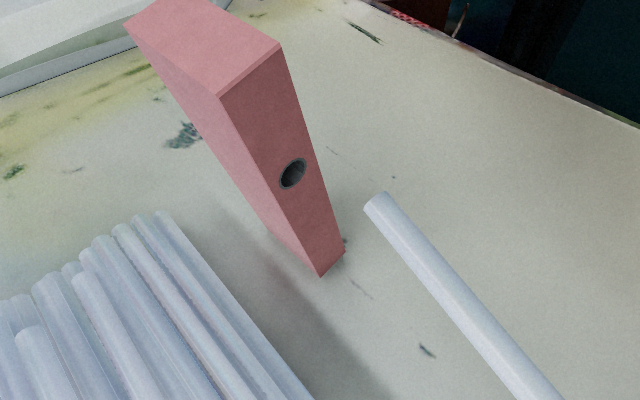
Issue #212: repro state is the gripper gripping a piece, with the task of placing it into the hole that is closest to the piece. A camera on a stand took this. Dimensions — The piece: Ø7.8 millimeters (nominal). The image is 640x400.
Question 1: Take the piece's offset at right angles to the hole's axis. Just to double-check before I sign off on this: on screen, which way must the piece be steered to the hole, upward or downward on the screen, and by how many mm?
Downward, 7.7 mm
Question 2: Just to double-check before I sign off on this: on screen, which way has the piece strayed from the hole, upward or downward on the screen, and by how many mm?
Upward, 7.7 mm
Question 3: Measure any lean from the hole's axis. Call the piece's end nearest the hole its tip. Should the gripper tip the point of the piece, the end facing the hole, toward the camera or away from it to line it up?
Away from it
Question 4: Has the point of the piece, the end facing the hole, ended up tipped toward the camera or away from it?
Toward the camera
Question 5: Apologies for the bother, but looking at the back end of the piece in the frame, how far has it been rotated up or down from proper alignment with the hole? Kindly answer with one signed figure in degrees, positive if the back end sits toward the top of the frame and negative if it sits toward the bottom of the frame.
-13°
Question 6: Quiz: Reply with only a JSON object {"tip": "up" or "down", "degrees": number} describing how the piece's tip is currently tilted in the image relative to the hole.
{"tip": "up", "degrees": 13}
